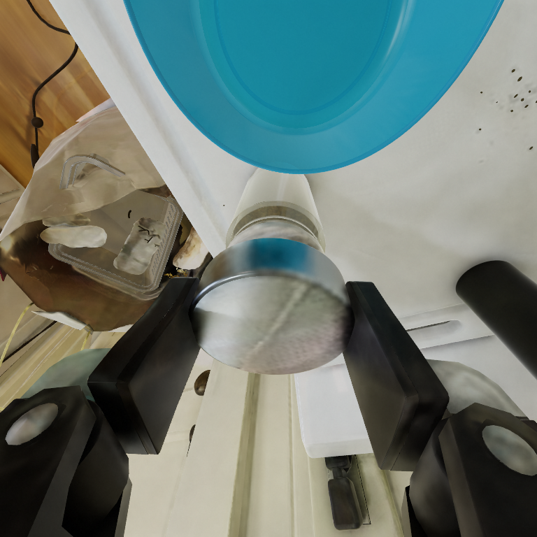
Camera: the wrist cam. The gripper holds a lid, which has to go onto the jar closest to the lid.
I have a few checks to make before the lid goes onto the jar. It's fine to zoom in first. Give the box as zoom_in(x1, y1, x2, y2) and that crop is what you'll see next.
zoom_in(180, 160, 400, 380)
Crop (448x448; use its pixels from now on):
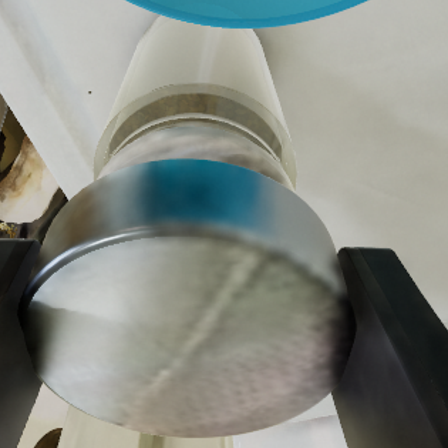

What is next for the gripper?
Tilt the lid's rear end 4° nearer to the camera, pivoting on its leading end. Shift the lid 2 mm further from the camera. Then push it straight on.
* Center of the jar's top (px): (191, 239)
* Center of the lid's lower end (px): (188, 280)
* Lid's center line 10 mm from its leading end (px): (185, 332)
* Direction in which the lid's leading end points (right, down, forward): [0.05, -0.63, 0.77]
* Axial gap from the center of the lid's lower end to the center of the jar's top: 13 mm
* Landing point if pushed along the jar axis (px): (190, 231)
